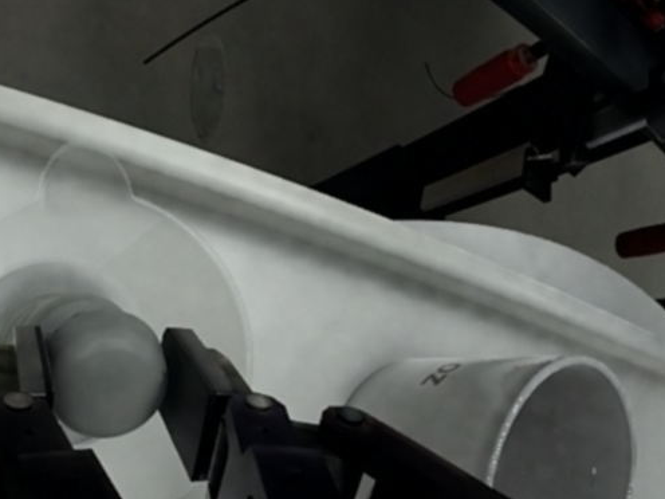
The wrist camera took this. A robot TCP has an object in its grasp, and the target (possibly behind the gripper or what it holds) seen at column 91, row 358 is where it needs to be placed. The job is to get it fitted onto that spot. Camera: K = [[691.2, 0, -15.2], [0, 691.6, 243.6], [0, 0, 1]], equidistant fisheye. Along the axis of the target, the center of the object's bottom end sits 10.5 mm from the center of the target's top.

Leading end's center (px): x=101, y=368
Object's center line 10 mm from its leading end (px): x=108, y=387
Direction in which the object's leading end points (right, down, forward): [0.00, -0.27, 0.96]
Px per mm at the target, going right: 3.8
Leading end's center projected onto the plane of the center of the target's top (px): x=93, y=367
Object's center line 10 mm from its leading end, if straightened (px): x=110, y=369

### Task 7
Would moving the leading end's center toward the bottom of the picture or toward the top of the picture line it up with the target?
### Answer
Up

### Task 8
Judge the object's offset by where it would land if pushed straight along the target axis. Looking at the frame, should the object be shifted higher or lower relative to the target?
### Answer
Higher

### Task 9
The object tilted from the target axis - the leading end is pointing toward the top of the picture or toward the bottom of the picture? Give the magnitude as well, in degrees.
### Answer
24° up

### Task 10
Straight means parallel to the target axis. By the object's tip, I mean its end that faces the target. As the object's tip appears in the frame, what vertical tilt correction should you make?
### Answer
Tip tilted down
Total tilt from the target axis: 24°
